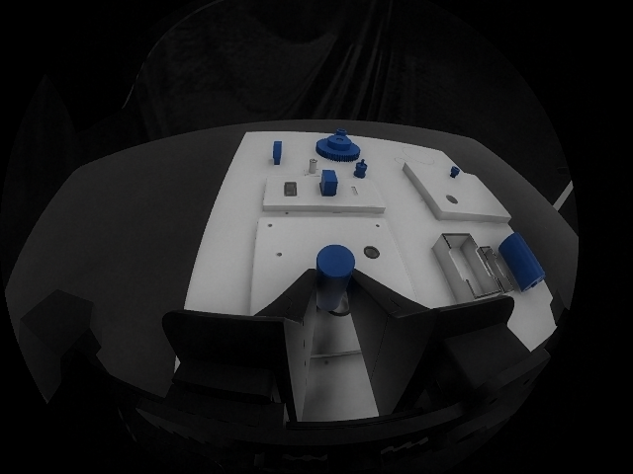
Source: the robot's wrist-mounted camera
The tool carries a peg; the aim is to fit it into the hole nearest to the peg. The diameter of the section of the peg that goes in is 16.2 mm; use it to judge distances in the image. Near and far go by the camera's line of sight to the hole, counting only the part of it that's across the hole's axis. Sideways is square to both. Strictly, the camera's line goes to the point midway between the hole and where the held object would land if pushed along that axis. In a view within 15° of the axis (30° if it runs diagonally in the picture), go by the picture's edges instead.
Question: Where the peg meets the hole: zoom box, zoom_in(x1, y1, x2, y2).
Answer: zoom_in(270, 240, 380, 350)
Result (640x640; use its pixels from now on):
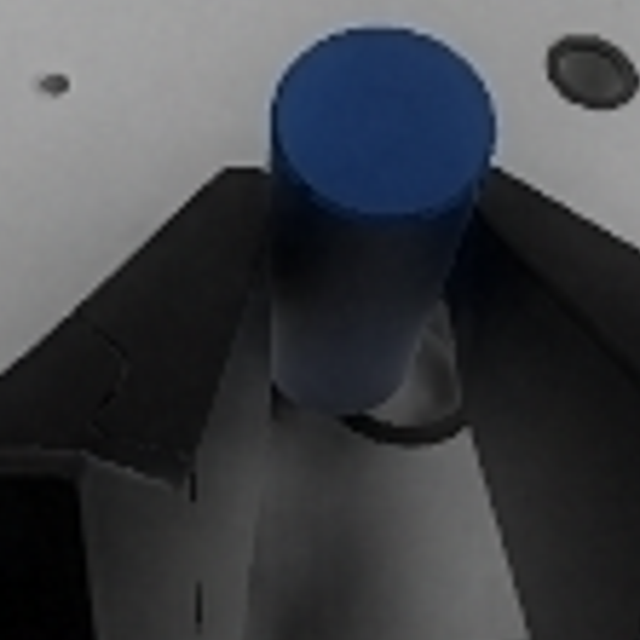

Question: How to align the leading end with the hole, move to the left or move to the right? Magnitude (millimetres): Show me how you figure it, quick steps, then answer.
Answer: Leading end at x=338, y=343, hole at x=403, y=353
Gap along the axis ≈ 2.5 mm
Pushed straight in, it lands at x=334, y=354
Its miss has a component of 63.6 px to the left
Scale that way ≈ 9.31 px/mm
Offset = 63.6 / 9.31 = 6.8 mm
Answer: right, 6.8 mm

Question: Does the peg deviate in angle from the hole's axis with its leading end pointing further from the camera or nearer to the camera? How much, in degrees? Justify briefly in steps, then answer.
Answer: Leading end at x=338, y=343
30 mm back along its center line: x=361, y=229
If it were straight, that would be at x=386, y=187
The difference has a component of 45.6 px nearer to the camera
At about 9.76 px/mm, that's 45.6 / 9.76 = 4.7 mm
Its back end leans asin(4.7 / 30) = 9° that way, so its leading end points further from the camera
Answer: further, 9°

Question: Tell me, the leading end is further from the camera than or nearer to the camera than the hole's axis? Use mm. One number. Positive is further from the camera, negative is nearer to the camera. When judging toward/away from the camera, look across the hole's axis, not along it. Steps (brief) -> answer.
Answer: Leading end at x=338, y=343, hole at x=403, y=353
Gap along the axis ≈ 2.5 mm
Pushed straight in, it lands at x=334, y=354
Its miss has a component of 23.9 px nearer to the camera
Scale that way ≈ 8.19 px/mm
Offset = 23.9 / 8.19 = 2.9 mm
Answer: -2.9

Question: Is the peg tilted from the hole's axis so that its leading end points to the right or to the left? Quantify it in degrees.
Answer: right, 1°
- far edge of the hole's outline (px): x=425, y=288
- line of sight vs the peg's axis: 19°
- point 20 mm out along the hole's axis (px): x=441, y=260
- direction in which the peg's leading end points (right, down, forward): [-0.02, 0.57, 0.82]
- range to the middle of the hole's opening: 13.9 cm
